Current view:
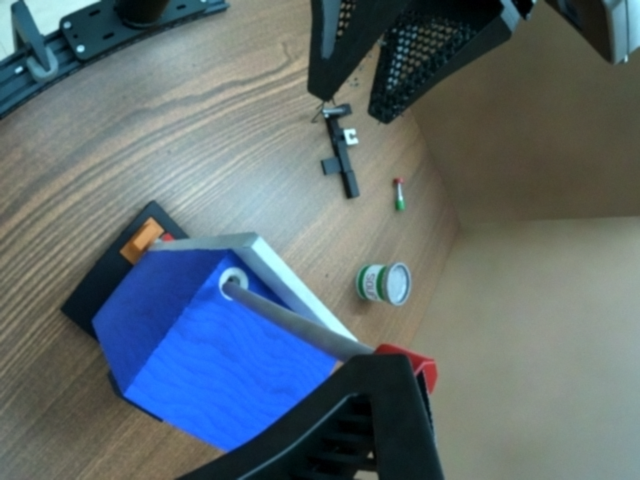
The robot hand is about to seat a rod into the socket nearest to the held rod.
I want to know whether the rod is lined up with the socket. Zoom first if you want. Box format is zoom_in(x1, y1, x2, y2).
zoom_in(160, 230, 260, 330)
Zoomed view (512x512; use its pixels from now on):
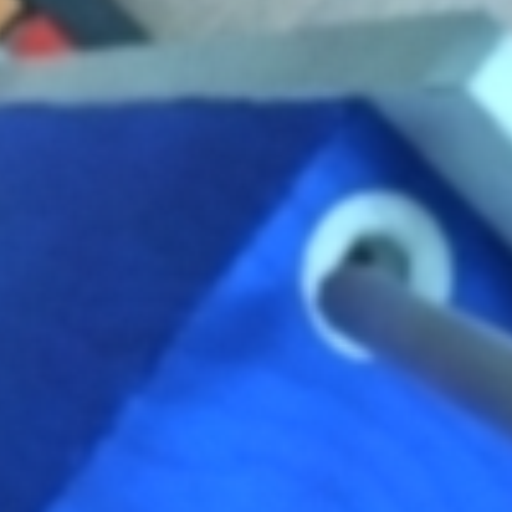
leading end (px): (329, 287)
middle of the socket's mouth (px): (378, 275)
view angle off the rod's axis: 25°
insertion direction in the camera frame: [-0.68, 0.04, 0.73]
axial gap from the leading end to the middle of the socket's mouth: 5 mm
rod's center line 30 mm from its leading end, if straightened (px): (482, 314)
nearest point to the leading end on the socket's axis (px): (401, 279)
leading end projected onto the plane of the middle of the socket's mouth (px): (308, 283)
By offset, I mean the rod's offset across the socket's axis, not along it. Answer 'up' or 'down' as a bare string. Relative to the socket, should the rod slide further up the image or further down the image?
up
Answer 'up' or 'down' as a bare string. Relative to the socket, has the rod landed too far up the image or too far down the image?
down
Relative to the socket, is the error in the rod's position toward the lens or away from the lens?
Toward the lens
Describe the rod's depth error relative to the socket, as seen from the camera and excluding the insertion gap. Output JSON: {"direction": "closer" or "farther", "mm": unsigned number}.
{"direction": "closer", "mm": 8}
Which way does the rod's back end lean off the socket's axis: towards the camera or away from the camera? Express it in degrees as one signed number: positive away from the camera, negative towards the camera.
-3
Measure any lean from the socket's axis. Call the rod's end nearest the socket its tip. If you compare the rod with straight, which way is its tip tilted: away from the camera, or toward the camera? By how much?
Away from the camera, 3 degrees
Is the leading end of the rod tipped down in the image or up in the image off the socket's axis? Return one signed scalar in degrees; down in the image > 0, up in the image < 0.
-8
